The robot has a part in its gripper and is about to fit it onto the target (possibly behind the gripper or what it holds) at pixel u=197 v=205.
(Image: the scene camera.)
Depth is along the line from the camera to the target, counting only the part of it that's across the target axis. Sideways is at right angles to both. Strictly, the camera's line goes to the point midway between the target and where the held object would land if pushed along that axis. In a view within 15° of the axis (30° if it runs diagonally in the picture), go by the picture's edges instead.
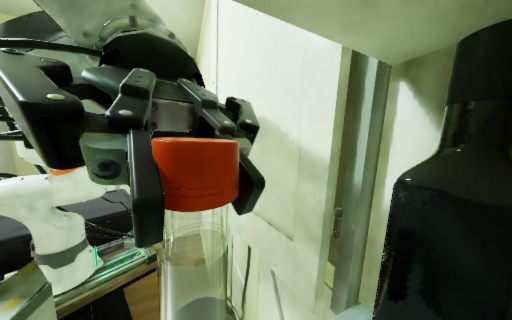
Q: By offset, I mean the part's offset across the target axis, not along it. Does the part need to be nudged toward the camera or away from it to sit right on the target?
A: Away from it
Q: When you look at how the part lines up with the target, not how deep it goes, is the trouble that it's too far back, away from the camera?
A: No
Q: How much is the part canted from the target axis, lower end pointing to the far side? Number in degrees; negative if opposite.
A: 2
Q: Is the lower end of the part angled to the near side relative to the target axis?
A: no
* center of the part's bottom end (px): [199, 194]
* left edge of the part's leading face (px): [155, 197]
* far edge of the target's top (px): [198, 194]
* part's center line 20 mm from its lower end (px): [199, 145]
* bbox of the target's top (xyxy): [163, 194, 227, 220]
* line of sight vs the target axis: 67°
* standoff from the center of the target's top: 0.64 cm
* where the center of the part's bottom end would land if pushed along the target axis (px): [200, 208]
